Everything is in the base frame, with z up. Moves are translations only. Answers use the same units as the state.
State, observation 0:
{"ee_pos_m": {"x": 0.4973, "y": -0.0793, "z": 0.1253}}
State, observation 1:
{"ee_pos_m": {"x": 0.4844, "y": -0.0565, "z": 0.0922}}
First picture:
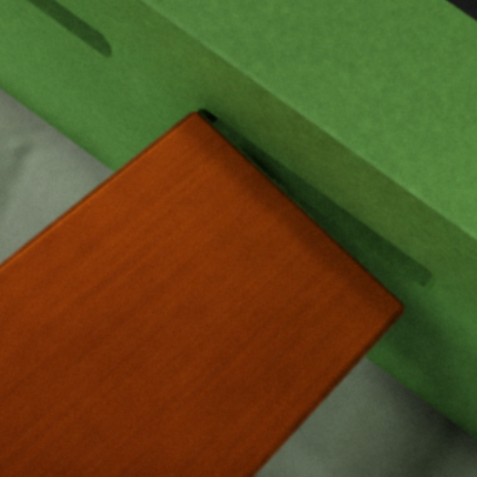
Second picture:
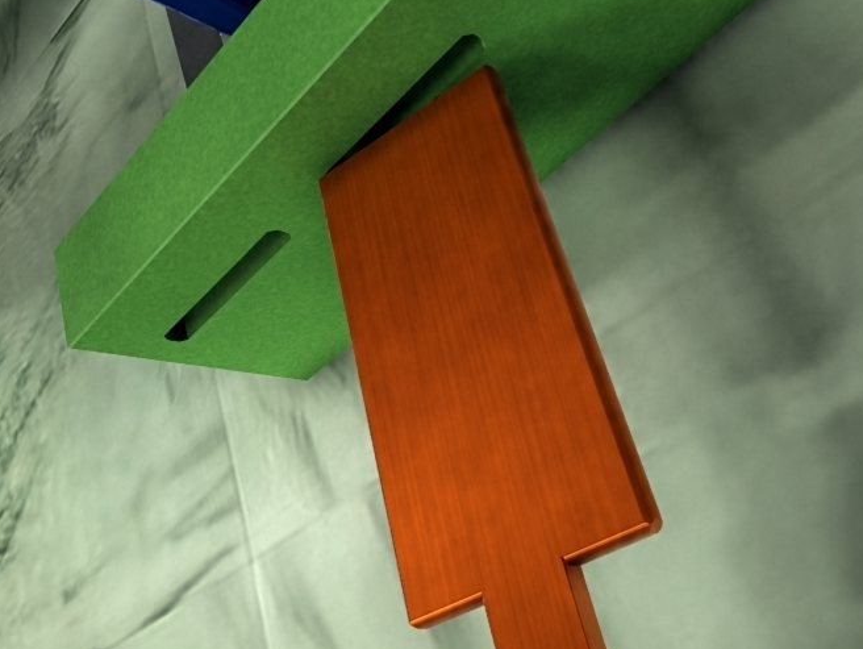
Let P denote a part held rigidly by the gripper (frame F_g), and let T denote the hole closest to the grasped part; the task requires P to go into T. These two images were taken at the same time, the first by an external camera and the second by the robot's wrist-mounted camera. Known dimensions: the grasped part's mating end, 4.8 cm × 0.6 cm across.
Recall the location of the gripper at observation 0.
{"x": 0.4973, "y": -0.0793, "z": 0.1253}
